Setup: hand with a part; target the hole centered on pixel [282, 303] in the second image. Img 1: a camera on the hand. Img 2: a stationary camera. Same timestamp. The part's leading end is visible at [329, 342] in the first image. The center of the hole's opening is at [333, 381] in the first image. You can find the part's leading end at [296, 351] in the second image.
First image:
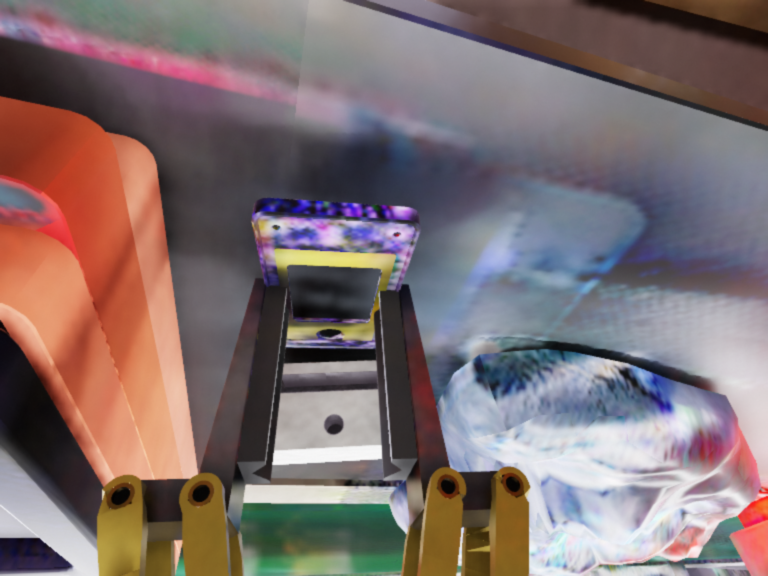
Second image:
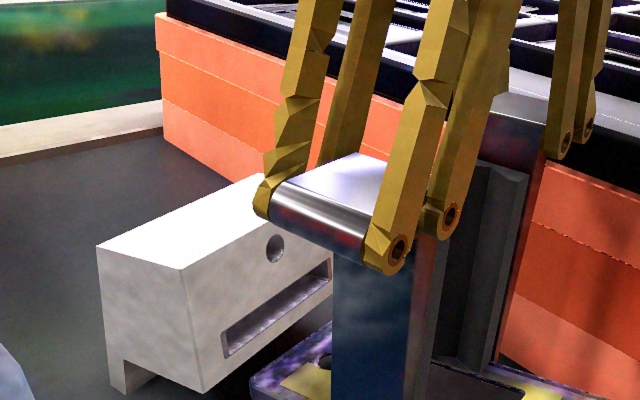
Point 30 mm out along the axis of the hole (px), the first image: [331, 359]
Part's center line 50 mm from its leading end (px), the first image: [332, 295]
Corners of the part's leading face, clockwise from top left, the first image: [281, 336], [376, 338], [376, 349], [280, 347]
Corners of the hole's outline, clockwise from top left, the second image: [225, 331], [326, 259], [329, 280], [229, 355]
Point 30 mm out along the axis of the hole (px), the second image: [356, 324]
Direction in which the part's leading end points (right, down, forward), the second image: [-0.76, -0.13, 0.64]
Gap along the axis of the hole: 0.17 cm
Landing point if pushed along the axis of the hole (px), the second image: [292, 350]
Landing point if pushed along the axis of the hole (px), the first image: [329, 344]
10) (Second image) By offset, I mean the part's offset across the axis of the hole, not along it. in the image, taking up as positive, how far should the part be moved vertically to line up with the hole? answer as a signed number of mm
+14.3 mm
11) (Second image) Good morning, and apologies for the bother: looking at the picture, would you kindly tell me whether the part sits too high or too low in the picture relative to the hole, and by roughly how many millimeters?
Too low, by 14.3 mm
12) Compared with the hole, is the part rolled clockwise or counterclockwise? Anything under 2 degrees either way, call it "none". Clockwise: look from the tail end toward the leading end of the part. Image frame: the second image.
none
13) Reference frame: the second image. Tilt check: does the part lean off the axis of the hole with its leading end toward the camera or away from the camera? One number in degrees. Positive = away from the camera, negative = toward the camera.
+4
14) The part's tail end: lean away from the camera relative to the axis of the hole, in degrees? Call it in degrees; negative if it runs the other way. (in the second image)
-4
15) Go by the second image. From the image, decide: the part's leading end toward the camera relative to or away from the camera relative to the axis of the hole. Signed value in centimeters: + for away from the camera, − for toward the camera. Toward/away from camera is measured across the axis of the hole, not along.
+1.44
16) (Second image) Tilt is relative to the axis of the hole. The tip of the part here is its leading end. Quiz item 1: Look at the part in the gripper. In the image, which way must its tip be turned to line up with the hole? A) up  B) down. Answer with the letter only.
B
